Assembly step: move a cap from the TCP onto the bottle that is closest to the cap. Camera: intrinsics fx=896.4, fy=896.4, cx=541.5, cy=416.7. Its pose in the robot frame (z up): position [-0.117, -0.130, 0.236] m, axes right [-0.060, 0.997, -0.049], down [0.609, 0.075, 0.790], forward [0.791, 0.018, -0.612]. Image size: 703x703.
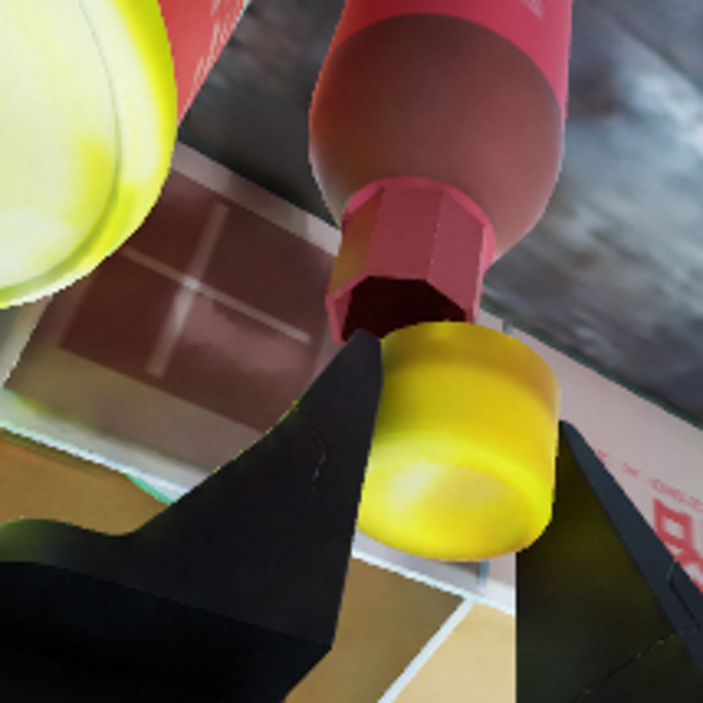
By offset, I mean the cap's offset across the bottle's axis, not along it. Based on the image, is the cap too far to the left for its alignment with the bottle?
No
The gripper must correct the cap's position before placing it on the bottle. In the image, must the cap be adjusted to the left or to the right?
To the left
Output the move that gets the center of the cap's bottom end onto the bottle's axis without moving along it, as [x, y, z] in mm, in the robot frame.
[3.2, -12.8, 0.0]
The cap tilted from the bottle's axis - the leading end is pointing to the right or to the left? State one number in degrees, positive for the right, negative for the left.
+1
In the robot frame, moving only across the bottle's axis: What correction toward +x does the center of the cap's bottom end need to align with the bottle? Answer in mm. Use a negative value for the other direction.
+3.2
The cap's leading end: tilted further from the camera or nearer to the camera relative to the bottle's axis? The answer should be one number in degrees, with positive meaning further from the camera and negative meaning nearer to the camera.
0
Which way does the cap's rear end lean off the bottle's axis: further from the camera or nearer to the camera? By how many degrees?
0°
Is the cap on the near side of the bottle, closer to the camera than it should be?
Yes
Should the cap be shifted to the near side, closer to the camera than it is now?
No
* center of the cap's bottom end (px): (461, 382)
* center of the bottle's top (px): (401, 325)
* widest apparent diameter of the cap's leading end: 193 px
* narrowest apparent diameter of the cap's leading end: 121 px
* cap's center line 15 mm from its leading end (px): (450, 453)
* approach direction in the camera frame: [0.05, -0.79, 0.61]
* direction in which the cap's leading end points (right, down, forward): [0.07, -0.79, 0.61]
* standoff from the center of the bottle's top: 15.1 mm
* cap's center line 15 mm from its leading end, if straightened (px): (452, 453)
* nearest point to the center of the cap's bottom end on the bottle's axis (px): (388, 388)
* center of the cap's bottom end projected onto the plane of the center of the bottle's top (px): (470, 318)
